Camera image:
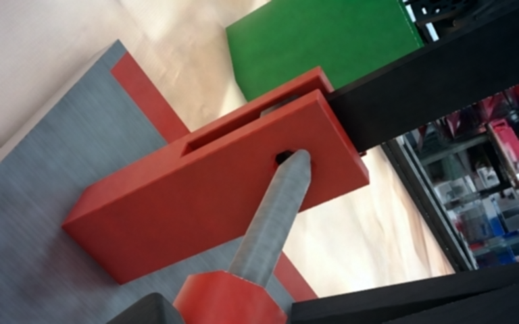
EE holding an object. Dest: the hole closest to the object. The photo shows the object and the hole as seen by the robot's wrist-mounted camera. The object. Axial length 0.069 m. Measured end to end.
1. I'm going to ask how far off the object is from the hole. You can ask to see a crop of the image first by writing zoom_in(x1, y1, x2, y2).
zoom_in(170, 0, 460, 290)
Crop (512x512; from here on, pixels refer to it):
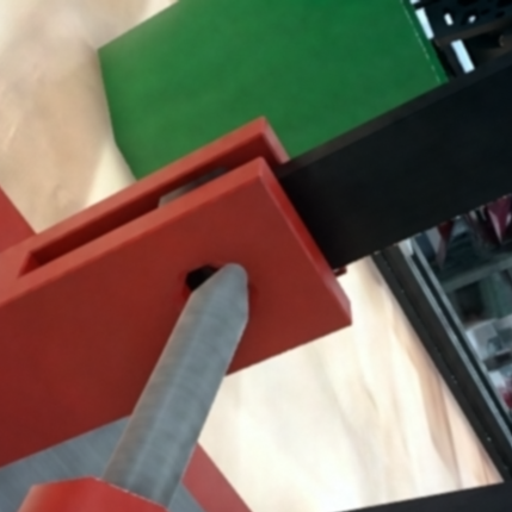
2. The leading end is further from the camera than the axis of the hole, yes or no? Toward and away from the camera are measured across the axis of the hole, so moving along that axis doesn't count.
No
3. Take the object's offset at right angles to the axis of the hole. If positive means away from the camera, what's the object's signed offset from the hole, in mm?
-8.9 mm
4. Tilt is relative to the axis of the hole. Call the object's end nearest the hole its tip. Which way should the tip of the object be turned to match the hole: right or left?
Left
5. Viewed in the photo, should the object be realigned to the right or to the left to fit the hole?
Left
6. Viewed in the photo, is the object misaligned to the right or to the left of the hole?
Right
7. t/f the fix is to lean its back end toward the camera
true
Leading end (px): (235, 271)
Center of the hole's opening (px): (215, 296)
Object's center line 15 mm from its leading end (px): (188, 374)
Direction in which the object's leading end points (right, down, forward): [0.34, -0.63, 0.70]
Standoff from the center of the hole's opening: 8.2 mm
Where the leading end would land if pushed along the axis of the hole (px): (238, 231)
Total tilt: 15°
